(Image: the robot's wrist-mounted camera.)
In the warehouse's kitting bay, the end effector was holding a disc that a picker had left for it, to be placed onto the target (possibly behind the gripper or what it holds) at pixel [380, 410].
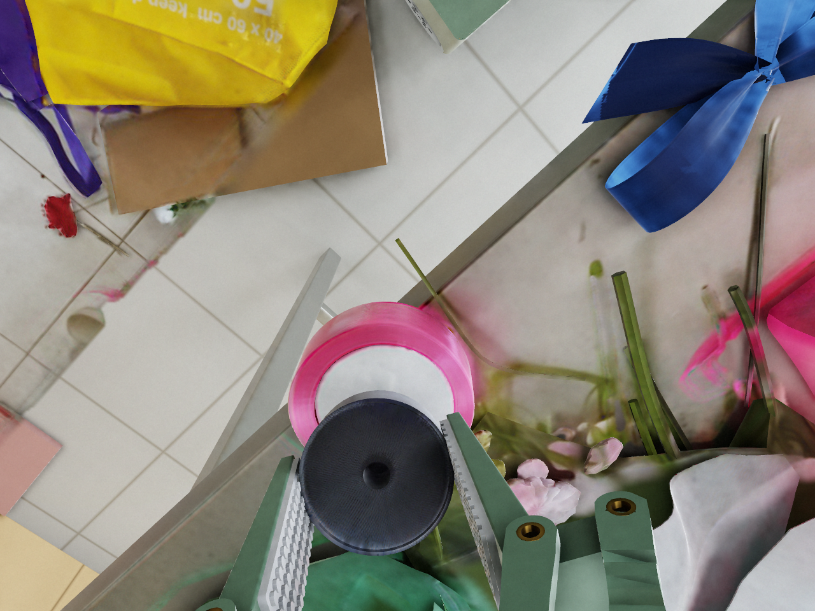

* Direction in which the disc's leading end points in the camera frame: [-0.02, 0.05, 1.00]
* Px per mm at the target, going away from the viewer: 2.0
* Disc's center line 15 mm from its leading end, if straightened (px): (376, 487)

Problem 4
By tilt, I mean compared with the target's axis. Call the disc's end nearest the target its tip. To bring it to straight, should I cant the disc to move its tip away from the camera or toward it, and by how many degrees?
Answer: Tip toward the camera, 25°

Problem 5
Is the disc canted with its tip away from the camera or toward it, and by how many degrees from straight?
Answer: Tip away from the camera, 25°
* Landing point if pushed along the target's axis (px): (383, 411)
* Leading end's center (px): (379, 459)
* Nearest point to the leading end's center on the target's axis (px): (376, 458)
